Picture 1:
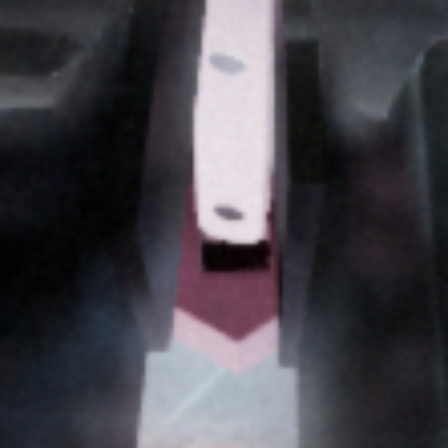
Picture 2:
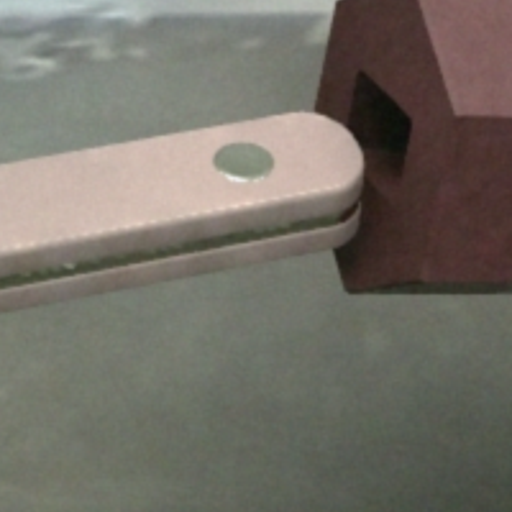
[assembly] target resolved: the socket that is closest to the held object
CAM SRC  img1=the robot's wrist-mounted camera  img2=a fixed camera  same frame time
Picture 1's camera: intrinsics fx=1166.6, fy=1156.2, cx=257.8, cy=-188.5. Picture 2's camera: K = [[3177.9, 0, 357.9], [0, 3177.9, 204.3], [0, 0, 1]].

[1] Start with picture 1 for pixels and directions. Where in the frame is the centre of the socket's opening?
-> (235, 246)
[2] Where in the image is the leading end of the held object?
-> (234, 223)
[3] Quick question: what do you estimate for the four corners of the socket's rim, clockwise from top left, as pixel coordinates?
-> (199, 222), (269, 220), (271, 270), (199, 272)
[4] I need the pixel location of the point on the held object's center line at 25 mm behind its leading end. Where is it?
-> (234, 153)
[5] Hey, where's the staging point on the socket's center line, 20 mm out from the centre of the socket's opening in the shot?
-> (233, 216)
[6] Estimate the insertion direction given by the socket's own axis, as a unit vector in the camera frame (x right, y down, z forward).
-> [-0.01, 0.56, 0.83]
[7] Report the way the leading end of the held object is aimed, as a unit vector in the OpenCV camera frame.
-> [-0.01, 0.71, 0.70]
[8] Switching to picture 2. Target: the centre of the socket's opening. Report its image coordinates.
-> (376, 136)
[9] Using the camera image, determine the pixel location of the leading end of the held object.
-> (356, 172)
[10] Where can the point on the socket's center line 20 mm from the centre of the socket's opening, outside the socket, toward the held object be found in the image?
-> (175, 131)
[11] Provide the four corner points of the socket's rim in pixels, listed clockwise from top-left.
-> (358, 65), (413, 120), (394, 208), (341, 151)
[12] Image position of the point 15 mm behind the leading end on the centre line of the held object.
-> (203, 200)
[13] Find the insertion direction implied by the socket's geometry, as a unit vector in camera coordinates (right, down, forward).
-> [0.90, 0.01, 0.43]
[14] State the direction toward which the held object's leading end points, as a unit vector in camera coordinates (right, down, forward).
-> [0.93, -0.17, 0.33]
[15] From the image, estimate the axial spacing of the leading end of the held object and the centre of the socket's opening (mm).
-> 1
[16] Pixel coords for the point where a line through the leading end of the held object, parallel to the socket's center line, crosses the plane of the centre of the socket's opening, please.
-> (369, 172)
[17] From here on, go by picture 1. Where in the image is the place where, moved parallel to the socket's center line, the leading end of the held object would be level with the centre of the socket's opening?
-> (234, 225)
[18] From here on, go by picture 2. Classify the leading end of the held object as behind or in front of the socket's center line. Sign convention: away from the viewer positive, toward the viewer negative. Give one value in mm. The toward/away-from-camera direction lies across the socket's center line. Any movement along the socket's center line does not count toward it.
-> +1
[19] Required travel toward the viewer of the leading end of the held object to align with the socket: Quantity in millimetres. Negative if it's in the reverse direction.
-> +1
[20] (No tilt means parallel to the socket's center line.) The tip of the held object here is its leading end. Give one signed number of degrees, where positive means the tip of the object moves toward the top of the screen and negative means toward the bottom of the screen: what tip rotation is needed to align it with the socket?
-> -11
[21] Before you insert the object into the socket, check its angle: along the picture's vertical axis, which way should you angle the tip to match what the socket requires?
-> Down
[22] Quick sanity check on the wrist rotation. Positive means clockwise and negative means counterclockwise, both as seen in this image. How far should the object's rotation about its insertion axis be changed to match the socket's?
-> -15°
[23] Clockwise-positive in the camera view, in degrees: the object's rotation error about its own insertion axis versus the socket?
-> 15°
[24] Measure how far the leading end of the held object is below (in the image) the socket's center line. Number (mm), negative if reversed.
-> +3
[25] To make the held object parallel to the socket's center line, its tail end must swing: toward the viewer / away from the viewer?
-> Toward
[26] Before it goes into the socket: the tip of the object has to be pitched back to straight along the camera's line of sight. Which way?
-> Away from the lens
